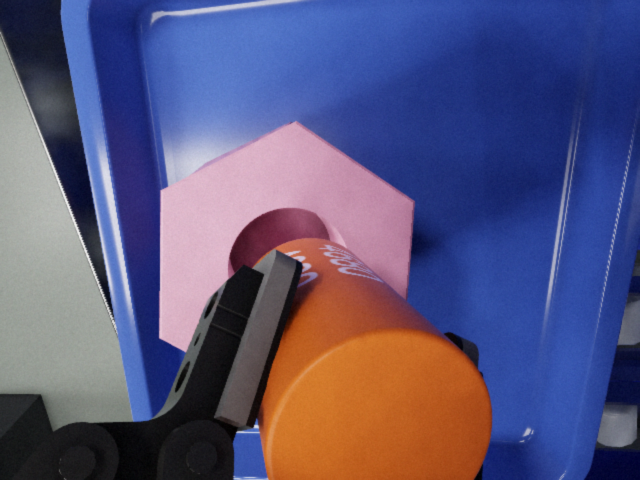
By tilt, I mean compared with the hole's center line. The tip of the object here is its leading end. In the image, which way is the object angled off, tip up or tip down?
Tip up
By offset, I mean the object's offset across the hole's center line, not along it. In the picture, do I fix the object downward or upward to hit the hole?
Fix it upward in the picture.
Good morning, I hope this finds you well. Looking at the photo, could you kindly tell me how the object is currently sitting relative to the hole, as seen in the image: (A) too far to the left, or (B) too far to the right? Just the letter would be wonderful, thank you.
B
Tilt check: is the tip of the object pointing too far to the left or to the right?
left
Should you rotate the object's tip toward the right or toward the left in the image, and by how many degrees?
Toward the right, 3°
